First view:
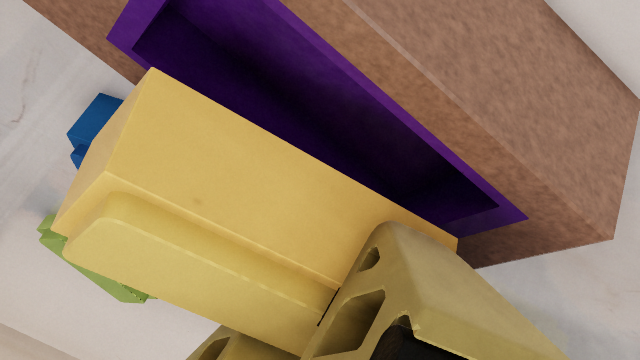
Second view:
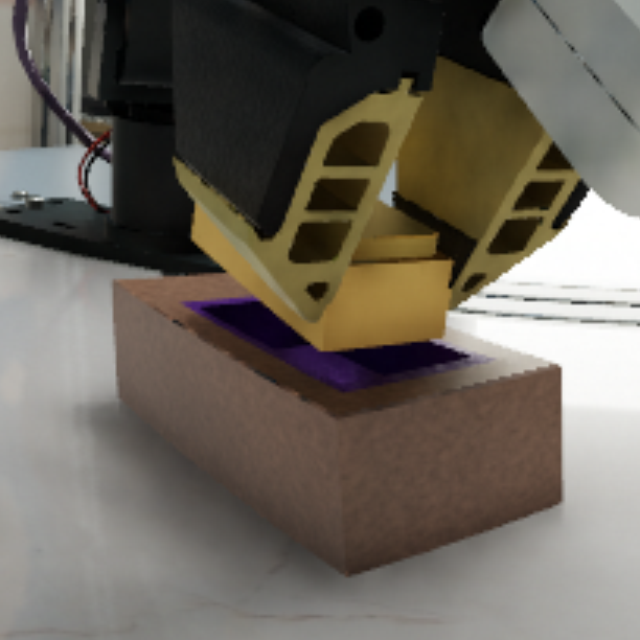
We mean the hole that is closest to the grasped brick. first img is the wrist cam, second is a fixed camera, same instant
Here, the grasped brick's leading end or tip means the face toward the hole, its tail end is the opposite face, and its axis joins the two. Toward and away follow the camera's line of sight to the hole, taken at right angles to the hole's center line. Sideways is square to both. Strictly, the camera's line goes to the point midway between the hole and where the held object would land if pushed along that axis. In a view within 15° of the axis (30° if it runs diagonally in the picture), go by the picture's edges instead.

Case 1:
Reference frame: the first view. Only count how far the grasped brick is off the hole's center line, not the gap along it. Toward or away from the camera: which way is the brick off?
Away from the camera
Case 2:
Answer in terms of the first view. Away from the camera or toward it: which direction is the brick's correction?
Toward the camera.
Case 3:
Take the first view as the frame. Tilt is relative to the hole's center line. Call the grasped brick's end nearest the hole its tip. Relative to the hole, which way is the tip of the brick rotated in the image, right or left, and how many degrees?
Left, 11 degrees
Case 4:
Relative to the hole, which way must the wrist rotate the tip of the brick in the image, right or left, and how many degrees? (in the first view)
Right, 11 degrees
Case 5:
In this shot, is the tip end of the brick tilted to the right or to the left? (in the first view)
It's tilted to the left.
